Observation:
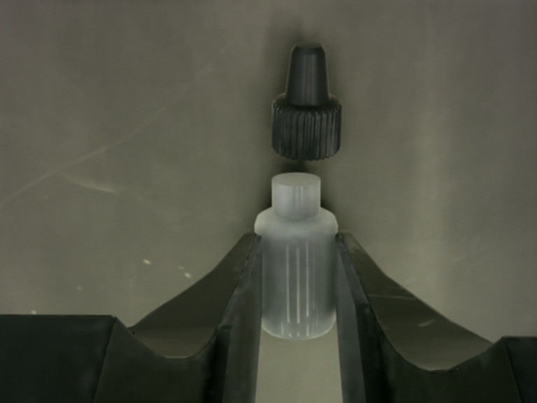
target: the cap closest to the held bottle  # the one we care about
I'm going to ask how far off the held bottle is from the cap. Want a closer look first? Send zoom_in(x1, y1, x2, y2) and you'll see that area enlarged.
zoom_in(160, 60, 480, 380)
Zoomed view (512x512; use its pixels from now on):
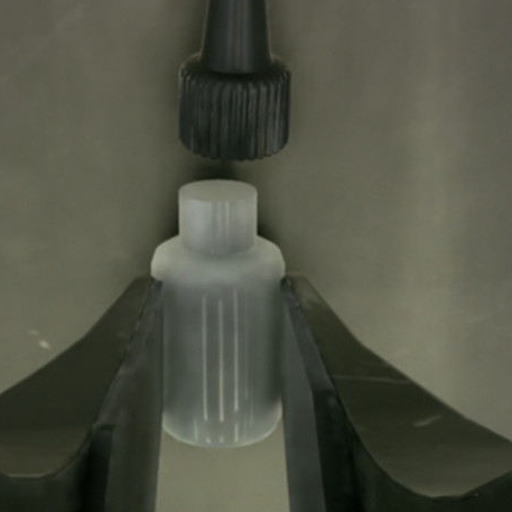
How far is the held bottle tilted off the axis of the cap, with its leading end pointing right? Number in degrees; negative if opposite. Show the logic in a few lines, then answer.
Leading end at (217, 190)
30 mm back along its center line: (217, 366)
If it were straight, that would be at (213, 346)
The difference has a component of 4.4 px right
At about 6.02 px/mm, that's 4.4 / 6.02 = 0.7 mm
Its tail end leans asin(0.7 / 30) = 1° that way, so its leading end points left
So: -1
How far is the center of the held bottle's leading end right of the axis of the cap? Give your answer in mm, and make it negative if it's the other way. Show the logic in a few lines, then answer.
Leading end at (217, 190), cap at (233, 139)
Gap along the axis ≈ 10.0 mm
Pushed straight in, it lands at (219, 131)
Its miss has a component of 14.4 px left
Scale that way ≈ 6.87 px/mm
Offset = 14.4 / 6.87 = 2.1 mm
So: -2.1
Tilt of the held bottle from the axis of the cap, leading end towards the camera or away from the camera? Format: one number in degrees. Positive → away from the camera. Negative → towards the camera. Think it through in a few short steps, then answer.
Leading end at (217, 190)
30 mm back along its center line: (217, 366)
If it were straight, that would be at (213, 346)
The difference has a component of 23.3 px towards the camera
At about 3.8 px/mm, that's 23.3 / 3.8 = 6.1 mm
Its tail end leans asin(6.1 / 30) = 12° that way, so its leading end points away from the camera
So: +12
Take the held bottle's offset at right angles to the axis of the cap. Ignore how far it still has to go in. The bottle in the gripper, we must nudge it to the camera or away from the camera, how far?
To the camera, 2.9 mm.
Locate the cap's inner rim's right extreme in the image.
(278, 140)
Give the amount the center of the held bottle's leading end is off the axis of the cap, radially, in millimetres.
3.5
